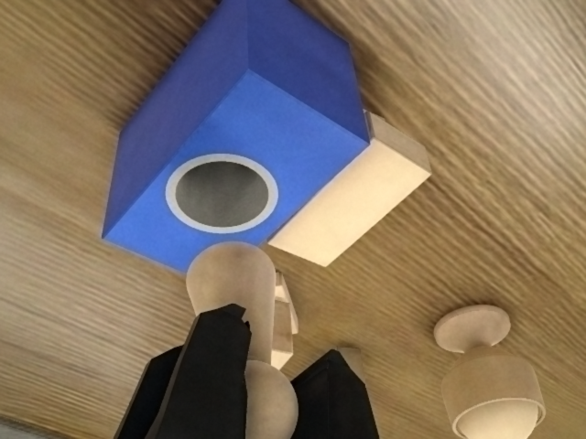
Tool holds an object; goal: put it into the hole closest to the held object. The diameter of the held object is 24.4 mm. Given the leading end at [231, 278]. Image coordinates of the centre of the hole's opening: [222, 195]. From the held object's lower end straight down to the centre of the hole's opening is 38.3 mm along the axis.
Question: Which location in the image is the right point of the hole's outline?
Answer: [268, 196]
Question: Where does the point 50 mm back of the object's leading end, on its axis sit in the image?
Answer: [249, 409]
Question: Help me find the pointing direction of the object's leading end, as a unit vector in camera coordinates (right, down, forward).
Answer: [-0.15, -0.47, 0.87]
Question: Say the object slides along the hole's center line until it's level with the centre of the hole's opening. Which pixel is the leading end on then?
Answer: [231, 182]
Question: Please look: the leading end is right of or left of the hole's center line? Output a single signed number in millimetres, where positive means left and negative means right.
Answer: -2.8
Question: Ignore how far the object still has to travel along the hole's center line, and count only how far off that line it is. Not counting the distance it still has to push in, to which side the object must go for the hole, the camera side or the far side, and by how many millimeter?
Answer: To the far side, 6.1 mm.
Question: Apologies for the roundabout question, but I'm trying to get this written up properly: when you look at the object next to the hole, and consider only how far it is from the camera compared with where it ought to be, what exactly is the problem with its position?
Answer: It's too close to the camera
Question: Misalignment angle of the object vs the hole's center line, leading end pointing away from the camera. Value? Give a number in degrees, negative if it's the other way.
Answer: +18
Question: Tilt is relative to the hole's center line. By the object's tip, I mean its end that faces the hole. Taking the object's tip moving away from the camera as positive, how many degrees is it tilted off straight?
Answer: 18°
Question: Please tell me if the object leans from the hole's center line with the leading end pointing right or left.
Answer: Left
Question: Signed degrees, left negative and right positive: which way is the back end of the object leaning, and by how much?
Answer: +4°
